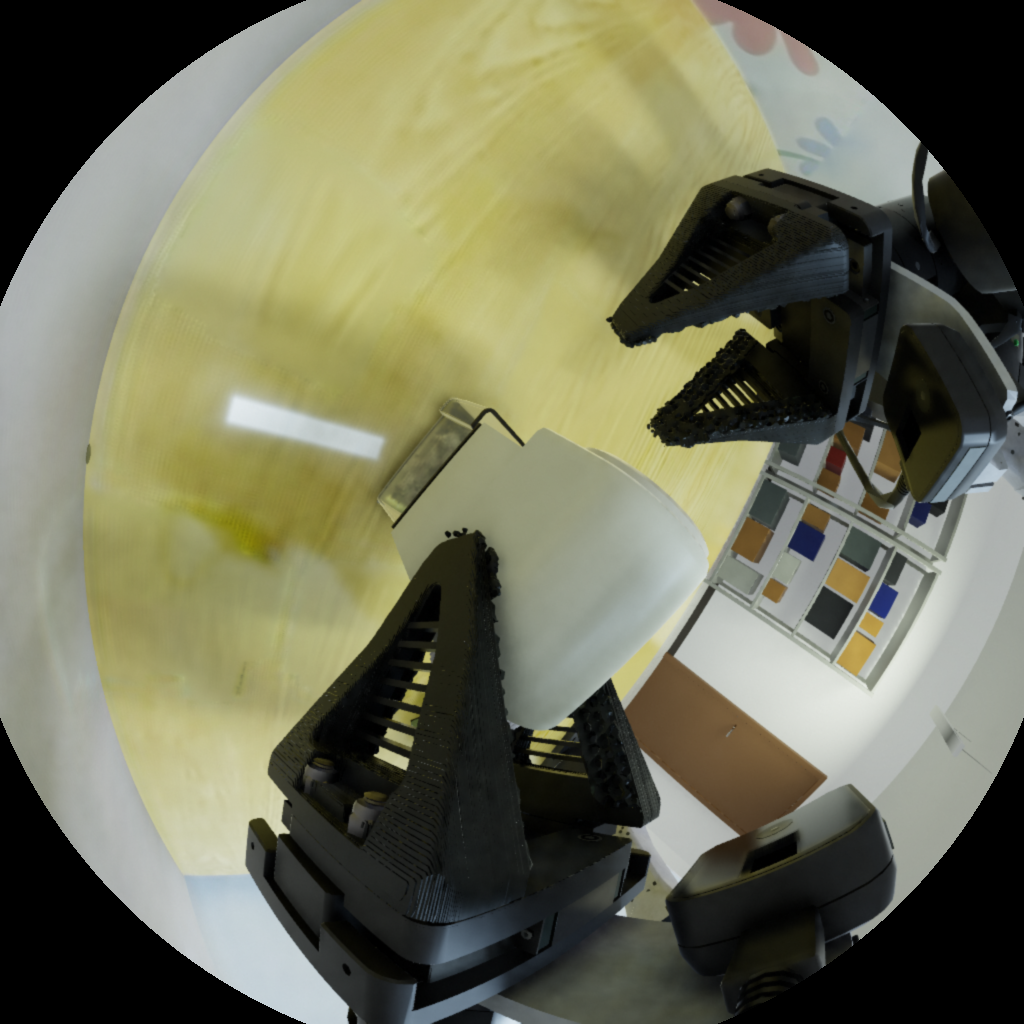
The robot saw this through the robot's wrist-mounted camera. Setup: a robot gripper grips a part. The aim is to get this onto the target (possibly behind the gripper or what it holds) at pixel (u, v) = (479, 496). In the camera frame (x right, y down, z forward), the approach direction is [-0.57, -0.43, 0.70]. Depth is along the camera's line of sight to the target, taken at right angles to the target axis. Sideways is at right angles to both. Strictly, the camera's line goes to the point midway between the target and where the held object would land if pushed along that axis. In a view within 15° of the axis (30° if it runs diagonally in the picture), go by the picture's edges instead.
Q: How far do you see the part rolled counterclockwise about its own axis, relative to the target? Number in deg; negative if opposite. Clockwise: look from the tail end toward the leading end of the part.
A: +1

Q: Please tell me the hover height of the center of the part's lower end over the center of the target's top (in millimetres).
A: 9

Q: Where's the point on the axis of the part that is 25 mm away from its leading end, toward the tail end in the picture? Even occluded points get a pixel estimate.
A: (510, 545)

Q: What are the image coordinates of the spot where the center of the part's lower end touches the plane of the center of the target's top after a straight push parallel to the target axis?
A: (468, 500)

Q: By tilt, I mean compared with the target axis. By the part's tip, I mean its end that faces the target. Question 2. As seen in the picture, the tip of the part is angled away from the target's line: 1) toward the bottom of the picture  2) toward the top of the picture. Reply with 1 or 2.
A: 2

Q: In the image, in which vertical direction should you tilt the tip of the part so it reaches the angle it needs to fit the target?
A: Down

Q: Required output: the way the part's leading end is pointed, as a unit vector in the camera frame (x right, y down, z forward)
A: [-0.45, -0.45, 0.77]

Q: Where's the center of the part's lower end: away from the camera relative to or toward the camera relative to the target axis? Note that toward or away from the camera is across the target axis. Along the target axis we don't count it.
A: toward

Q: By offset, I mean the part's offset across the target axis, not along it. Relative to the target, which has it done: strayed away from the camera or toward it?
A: toward

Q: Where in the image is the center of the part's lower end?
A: (480, 510)

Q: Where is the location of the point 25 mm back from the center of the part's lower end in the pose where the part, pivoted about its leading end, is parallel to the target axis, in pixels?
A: (519, 543)

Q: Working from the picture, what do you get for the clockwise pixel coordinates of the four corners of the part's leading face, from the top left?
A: (481, 420), (558, 494), (480, 581), (389, 529)

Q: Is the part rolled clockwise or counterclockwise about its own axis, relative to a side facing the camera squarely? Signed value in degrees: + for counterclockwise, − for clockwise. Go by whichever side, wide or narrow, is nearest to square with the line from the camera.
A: +10

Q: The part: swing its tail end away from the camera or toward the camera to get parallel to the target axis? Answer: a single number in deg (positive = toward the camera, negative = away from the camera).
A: -6

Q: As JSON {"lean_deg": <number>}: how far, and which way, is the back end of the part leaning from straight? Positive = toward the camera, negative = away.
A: {"lean_deg": 6}
